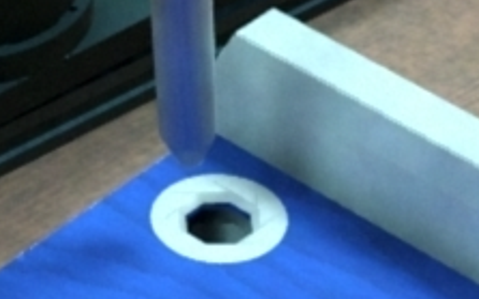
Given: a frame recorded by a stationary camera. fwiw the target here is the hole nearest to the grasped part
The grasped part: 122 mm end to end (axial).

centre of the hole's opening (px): [219, 218]
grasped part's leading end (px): [190, 160]
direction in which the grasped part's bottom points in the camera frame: [0.04, 0.73, 0.68]
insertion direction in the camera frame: [-0.04, 0.78, 0.62]
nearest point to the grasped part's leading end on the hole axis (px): [223, 148]
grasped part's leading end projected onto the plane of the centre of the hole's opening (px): [187, 230]
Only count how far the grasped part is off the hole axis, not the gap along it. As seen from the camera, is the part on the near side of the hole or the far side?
near
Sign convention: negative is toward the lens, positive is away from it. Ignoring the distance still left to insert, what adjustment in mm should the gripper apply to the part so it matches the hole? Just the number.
2.9
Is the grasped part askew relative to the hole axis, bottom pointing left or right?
right
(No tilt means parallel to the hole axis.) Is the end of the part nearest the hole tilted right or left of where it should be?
right
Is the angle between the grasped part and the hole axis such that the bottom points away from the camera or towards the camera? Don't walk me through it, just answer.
away
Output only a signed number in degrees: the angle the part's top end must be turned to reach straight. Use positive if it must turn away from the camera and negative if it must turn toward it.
4
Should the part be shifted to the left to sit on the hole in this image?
No
